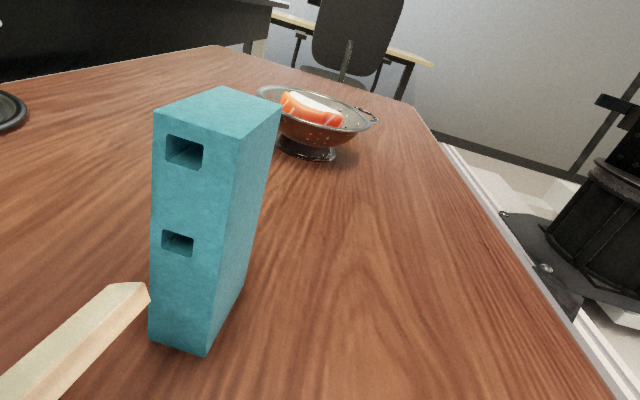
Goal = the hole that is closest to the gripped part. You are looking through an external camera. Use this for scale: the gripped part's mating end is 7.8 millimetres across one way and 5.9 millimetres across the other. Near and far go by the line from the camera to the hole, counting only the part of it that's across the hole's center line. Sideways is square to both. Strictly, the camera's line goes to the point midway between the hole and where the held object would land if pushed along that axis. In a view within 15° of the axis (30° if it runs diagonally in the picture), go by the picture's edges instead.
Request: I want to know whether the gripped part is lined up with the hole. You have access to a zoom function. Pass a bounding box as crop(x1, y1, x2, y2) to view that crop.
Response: crop(0, 130, 270, 400)
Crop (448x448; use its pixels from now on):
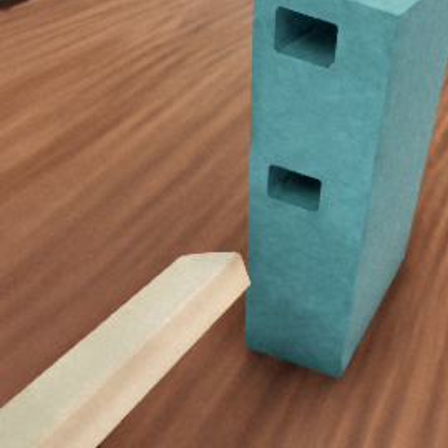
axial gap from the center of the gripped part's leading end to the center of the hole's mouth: 17.8 mm
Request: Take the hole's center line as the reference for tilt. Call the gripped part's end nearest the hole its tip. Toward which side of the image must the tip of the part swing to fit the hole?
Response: Left
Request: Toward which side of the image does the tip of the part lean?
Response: Right
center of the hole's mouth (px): (293, 188)
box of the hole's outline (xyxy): [267, 164, 321, 210]
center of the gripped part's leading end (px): (221, 266)
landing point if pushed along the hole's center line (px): (294, 188)
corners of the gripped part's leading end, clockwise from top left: (190, 247), (240, 250), (252, 285), (203, 282)
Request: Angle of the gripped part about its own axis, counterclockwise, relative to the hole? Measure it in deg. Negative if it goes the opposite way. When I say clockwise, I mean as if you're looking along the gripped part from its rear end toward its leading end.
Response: 20
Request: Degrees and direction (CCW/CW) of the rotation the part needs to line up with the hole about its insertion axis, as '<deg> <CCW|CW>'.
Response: 20 CW
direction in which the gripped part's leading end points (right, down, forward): [0.17, -0.39, 0.90]
